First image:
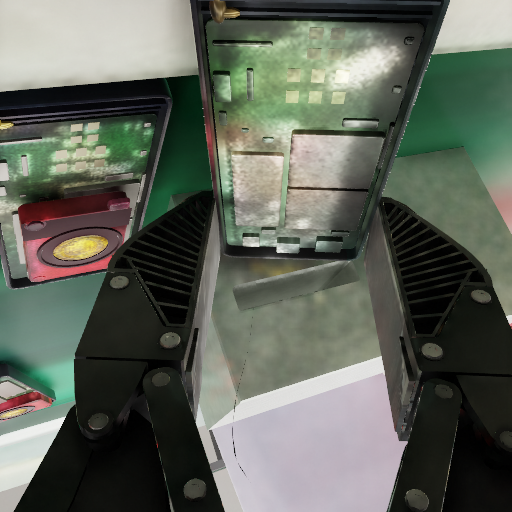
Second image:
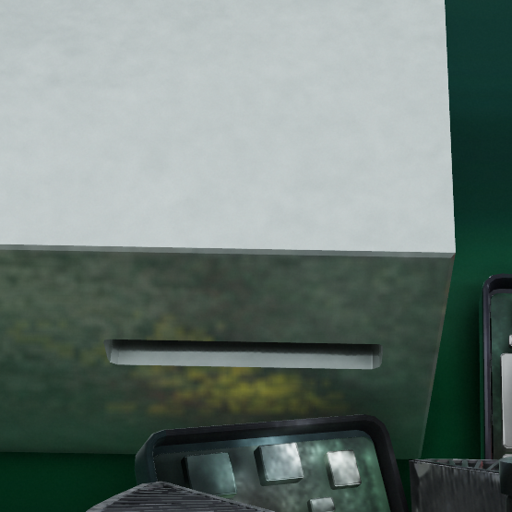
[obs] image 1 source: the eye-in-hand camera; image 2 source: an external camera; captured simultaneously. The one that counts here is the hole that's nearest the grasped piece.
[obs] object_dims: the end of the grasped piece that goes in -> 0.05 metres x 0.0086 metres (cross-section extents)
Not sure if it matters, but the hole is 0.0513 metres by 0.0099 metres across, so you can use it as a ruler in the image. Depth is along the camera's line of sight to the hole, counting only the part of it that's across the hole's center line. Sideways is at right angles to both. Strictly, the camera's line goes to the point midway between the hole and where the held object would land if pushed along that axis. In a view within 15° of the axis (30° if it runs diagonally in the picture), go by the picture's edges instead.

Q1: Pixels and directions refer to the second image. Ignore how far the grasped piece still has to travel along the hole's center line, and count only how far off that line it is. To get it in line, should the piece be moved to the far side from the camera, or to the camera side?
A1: To the camera side, 9.8 mm.
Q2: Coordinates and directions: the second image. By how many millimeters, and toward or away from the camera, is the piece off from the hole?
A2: 9.8 mm away from the camera.
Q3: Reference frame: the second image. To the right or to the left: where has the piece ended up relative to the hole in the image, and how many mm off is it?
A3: To the right, 3.7 mm
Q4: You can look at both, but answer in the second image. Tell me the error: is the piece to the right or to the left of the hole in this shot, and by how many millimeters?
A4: To the right, 3.7 millimeters
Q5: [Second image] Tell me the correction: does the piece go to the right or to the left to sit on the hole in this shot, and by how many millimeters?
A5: To the left, 3.7 millimeters
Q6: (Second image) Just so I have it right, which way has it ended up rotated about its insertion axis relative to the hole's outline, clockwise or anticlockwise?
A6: Clockwise
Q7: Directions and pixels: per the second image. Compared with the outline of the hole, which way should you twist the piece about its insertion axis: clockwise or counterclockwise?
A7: Twist it counterclockwise.
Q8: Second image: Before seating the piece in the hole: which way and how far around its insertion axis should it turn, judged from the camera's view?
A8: counterclockwise 22°
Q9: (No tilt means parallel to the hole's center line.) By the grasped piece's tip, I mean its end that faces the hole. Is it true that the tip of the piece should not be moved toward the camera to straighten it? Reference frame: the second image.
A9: Yes
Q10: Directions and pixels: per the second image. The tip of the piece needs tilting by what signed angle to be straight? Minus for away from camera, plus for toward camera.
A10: -6°
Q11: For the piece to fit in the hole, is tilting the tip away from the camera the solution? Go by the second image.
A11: Yes
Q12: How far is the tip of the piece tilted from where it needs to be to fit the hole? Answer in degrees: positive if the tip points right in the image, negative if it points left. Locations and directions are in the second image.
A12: -15°
